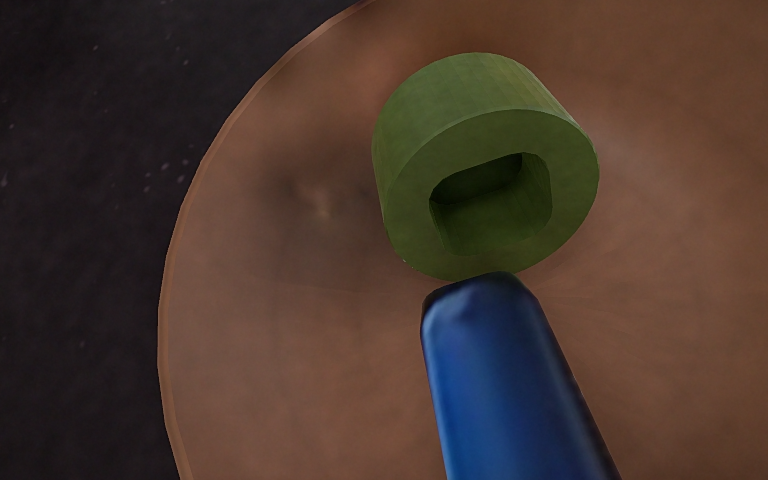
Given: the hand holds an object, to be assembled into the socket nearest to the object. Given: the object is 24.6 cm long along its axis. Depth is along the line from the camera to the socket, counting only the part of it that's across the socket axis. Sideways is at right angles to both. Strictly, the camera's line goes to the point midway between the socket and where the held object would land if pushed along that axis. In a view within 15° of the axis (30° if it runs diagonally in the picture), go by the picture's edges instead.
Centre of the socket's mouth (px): [492, 208]
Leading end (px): [471, 298]
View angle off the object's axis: 57°
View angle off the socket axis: 42°
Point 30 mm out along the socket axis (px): [537, 306]
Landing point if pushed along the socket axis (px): [449, 233]
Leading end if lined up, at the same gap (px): [521, 272]

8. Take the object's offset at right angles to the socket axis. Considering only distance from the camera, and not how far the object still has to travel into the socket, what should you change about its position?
Move it closer to the camera

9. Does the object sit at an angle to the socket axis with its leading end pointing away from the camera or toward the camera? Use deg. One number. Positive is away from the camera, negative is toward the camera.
-6

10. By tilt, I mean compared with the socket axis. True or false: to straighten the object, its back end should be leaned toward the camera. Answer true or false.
true

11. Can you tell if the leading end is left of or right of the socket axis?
Left
